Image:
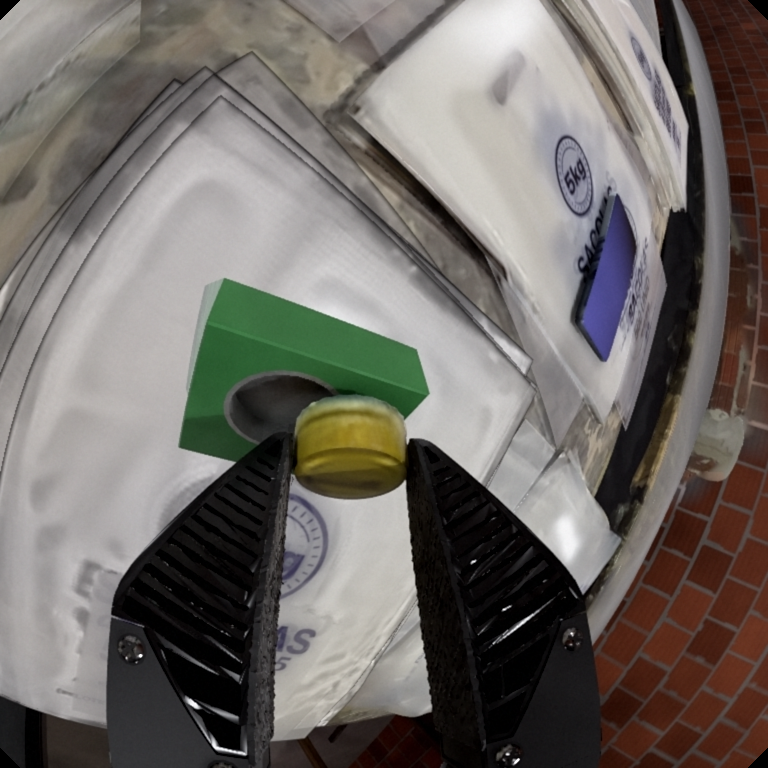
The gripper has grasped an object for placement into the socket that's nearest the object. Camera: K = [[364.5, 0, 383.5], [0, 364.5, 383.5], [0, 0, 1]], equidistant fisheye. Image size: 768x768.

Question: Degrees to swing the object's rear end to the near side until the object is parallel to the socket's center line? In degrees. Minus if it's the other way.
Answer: 2
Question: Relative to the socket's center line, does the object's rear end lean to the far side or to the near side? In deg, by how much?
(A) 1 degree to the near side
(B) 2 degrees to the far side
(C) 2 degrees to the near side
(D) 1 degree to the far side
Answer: B
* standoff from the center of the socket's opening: 3.3 mm
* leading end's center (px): (350, 430)
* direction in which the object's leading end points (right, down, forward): [-0.05, -0.74, 0.67]
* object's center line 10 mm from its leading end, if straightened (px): (354, 463)
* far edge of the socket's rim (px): (289, 447)
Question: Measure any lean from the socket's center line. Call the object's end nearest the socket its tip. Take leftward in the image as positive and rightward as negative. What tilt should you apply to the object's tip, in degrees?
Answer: 5°
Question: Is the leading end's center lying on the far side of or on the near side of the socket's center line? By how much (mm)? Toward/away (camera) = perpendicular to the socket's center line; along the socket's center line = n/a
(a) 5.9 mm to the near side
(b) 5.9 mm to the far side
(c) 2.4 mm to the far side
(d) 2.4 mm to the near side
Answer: c
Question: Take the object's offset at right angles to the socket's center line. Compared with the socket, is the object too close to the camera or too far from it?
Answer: Too far
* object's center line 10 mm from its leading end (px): (350, 464)
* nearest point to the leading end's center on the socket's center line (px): (284, 425)
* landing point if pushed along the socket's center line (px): (349, 420)
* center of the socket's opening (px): (284, 415)
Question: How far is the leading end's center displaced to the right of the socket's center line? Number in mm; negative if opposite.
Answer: 16.8
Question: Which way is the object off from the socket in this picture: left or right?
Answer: right
